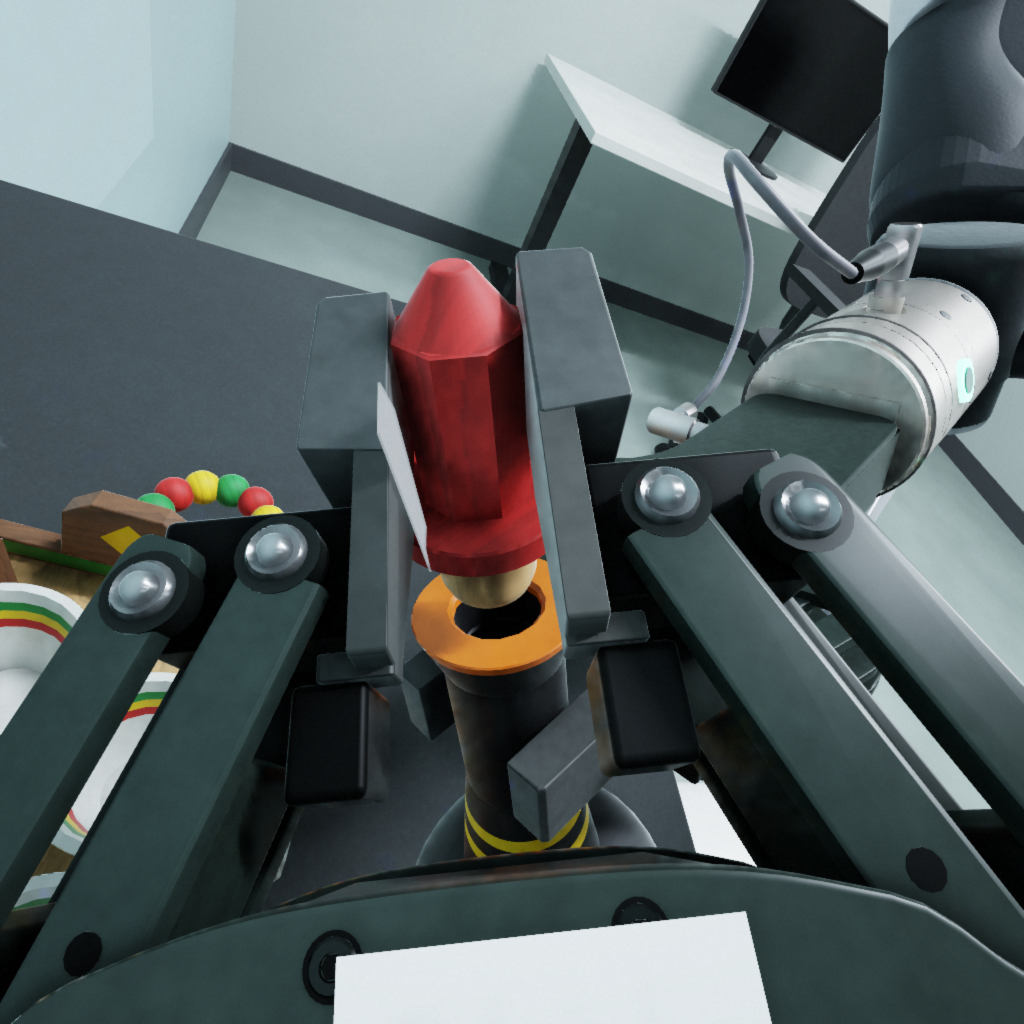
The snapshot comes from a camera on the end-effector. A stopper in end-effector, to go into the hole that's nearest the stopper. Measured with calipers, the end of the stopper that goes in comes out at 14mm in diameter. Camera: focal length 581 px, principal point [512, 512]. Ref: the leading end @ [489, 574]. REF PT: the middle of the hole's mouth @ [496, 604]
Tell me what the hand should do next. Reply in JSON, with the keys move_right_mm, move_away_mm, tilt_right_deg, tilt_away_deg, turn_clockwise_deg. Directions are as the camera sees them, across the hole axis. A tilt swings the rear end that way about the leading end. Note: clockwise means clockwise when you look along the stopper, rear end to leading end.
{"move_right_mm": 0.4, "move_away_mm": 3.8, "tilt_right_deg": -1, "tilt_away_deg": 13, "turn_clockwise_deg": 0}

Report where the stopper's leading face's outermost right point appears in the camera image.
[534, 568]

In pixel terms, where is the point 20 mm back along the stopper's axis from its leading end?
[476, 472]

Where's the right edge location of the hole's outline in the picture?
[542, 597]

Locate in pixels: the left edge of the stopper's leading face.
[444, 581]

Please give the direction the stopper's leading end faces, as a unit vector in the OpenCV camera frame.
[0.06, 0.71, 0.70]

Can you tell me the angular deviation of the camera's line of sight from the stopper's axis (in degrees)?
40

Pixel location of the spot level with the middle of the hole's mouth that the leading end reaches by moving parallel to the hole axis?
[496, 620]

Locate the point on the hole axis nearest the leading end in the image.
[490, 559]
